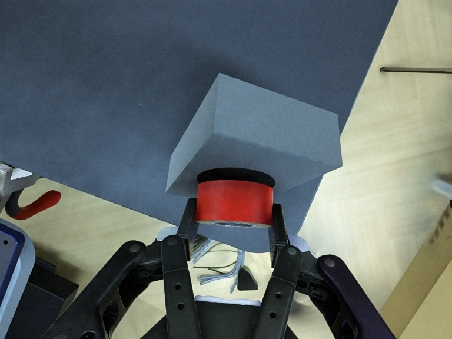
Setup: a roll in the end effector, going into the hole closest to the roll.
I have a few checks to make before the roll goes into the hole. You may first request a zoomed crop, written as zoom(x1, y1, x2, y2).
zoom(160, 150, 330, 320)
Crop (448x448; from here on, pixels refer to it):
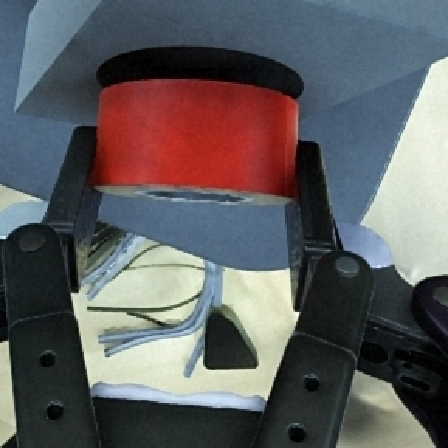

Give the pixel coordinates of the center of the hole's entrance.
[199, 85]

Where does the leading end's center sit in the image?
[198, 101]

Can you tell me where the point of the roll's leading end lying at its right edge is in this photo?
[296, 107]

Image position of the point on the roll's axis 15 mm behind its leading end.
[195, 158]

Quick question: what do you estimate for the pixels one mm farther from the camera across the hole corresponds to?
1.3

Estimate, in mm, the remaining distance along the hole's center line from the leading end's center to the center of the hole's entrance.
2.7 mm

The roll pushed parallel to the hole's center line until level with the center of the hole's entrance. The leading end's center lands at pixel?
[199, 91]

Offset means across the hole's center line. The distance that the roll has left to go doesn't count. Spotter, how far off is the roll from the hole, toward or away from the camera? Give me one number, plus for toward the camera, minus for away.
-5.2 mm

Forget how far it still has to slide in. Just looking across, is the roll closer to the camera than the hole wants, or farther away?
farther away

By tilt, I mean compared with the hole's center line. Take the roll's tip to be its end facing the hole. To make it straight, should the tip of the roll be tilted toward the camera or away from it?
The tip should be tilted 6° away from the camera.

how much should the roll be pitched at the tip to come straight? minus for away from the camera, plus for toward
-6°

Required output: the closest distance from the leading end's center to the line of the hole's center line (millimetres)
5.2
